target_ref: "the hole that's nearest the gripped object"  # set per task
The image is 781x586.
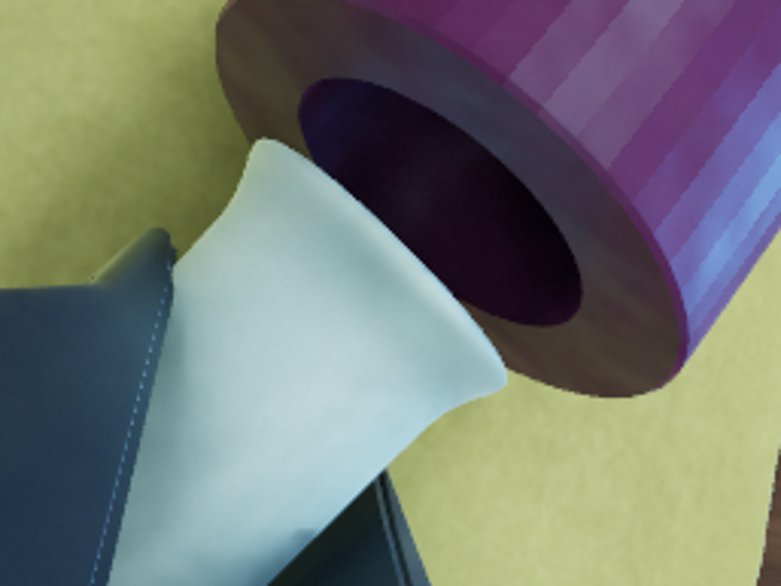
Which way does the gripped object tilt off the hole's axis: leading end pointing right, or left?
right
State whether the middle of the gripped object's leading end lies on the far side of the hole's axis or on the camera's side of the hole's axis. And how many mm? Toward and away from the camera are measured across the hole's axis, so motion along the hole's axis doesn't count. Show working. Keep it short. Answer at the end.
Leading end at (387, 256), hole at (436, 206)
Gap along the axis ≈ 6.4 mm
Pushed straight in, it lands at (431, 204)
Its miss has a component of 0.9 px away from the camera
Scale that way ≈ 4.52 px/mm
Offset = 0.9 / 4.52 = 0.2 mm
Final answer: far side, 0.2 mm
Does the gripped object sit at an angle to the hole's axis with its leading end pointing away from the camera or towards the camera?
towards
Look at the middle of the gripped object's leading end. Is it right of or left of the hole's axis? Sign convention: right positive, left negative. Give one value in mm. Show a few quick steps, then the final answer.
Leading end at (387, 256), hole at (436, 206)
Gap along the axis ≈ 6.4 mm
Pushed straight in, it lands at (431, 204)
Its miss has a component of 5.4 px left
Scale that way ≈ 11.46 px/mm
Offset = 5.4 / 11.46 = 0.5 mm
Final answer: -0.5
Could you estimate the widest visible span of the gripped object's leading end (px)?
348 px
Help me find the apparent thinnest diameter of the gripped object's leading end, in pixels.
41 px
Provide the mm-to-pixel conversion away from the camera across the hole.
4.5
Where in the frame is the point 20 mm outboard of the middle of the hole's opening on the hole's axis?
(294, 376)
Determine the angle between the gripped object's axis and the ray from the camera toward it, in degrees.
83°
